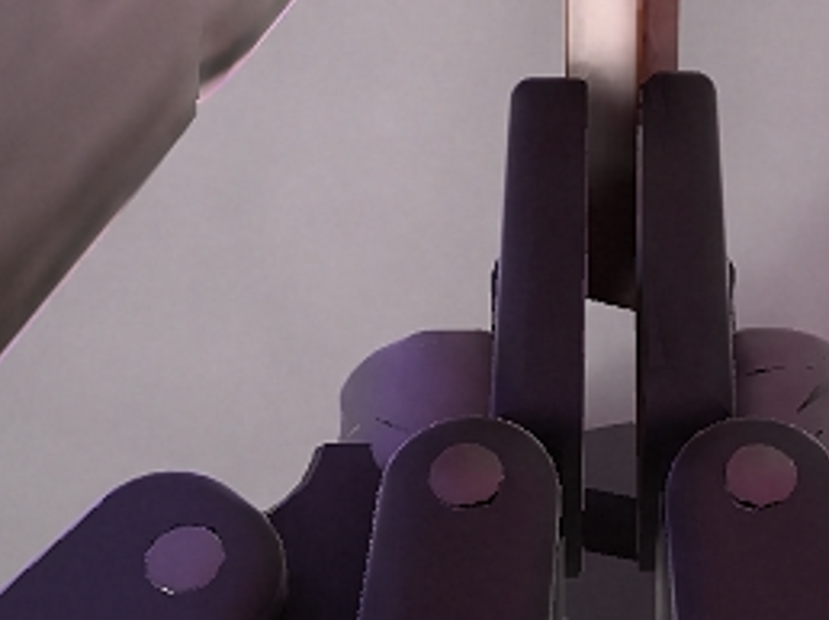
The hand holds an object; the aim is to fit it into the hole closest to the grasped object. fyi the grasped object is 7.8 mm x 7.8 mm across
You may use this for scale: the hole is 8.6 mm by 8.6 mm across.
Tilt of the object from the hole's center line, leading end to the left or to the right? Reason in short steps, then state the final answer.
Leading end at [620, 286]
20 mm back along its center line: [622, 87]
If it were straight, that would be at [666, 110]
The difference has a component of 50.0 px to the left
At about 11.43 px/mm, that's 50.0 / 11.43 = 4.4 mm
Its rear end leans asin(4.4 / 20) = 13° that way, so its leading end points to the right
=> Right
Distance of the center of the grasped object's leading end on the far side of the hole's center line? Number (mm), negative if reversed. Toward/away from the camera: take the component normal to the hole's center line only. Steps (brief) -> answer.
Leading end at [620, 286], hole at [619, 525]
Gap along the axis ≈ 32.7 mm
Pushed straight in, it lands at [554, 535]
Its miss has a component of 27.2 px nearer to the camera
Scale that way ≈ 7.32 px/mm
Offset = 27.2 / 7.32 = 3.7 mm
=> -3.7
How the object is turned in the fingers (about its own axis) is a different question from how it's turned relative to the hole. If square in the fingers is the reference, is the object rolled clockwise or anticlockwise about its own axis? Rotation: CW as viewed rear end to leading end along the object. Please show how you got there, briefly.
Across its leading end, its midline runs from [582, 277] to [658, 296]
Square in the fingers, that would run from [577, 286] to [662, 286]
So it's rolled about 27° clockwise
=> Clockwise
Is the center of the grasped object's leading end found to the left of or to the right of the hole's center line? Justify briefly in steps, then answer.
Leading end at [620, 286], hole at [619, 525]
Gap along the axis ≈ 32.7 mm
Pushed straight in, it lands at [554, 535]
Its miss has a component of 60.5 px to the left
Scale that way ≈ 9.87 px/mm
Offset = 60.5 / 9.87 = 6.1 mm
=> Left
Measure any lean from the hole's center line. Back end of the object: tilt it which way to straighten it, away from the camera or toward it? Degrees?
Toward the camera, 8°
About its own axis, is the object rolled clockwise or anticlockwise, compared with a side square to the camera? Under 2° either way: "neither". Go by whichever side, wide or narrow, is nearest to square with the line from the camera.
Clockwise
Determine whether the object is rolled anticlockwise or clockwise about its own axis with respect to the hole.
Clockwise
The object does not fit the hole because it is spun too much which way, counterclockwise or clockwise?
clockwise
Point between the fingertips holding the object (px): [611, 153]
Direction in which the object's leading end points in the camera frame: [-0.02, 0.93, 0.36]
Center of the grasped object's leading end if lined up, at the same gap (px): [690, 280]
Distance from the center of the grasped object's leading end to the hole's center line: 7.2 mm
